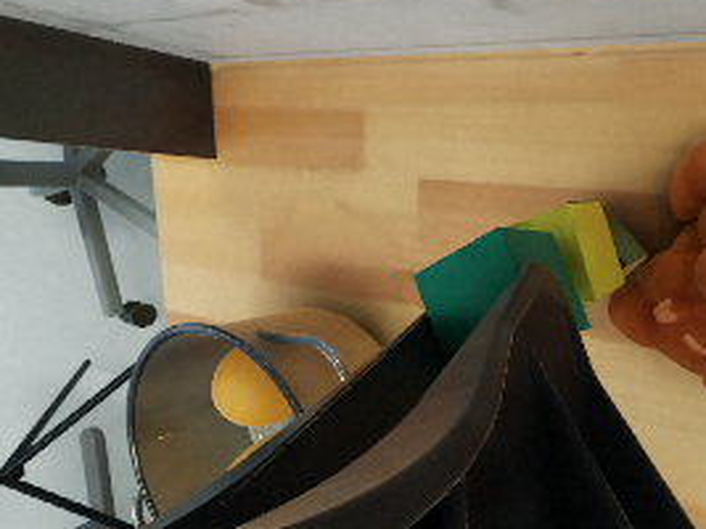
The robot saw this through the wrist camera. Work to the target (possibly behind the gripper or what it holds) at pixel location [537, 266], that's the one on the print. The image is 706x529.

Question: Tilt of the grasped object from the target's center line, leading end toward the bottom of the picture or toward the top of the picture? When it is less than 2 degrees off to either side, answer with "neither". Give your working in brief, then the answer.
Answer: Leading end at [530, 299]
20 mm back along its center line: [493, 304]
If it were straight, that would be at [496, 314]
The difference has a component of 10.1 px toward the top of the picture
At about 3.91 px/mm, that's 10.1 / 3.91 = 2.6 mm
Its tail end leans asin(2.6 / 20) = 7° that way, so its leading end points toward the bottom of the picture
Final answer: Down
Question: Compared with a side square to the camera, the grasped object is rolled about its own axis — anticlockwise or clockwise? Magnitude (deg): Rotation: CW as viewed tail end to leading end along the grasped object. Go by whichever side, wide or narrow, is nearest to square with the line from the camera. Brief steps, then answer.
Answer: Across its leading end, its midline runs from [512, 252] to [550, 346]
Square to the camera, that would run from [524, 248] to [537, 349]
So it's rolled about 16° anticlockwise
Final answer: 16 degrees anticlockwise
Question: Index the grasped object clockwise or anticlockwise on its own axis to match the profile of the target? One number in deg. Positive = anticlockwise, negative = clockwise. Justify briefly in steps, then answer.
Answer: Across its leading end, its midline runs from [512, 252] to [550, 346]
Matched to the target, that would run from [518, 250] to [543, 348]
So it's rolled about 9° anticlockwise
Final answer: -9
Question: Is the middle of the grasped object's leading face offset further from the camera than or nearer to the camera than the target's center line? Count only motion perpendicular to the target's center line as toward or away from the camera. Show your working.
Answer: Leading end at [530, 299], target at [537, 266]
Gap along the axis ≈ 3.9 mm
Pushed straight on, it lands at [536, 296]
Its miss has a component of 11.0 px further from the camera
Scale that way ≈ 3.02 px/mm
Offset = 11.0 / 3.02 = 3.6 mm
Final answer: Further
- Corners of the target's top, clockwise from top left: [481, 234], [566, 203], [597, 300], [510, 324]
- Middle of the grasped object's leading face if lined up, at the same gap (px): [531, 268]
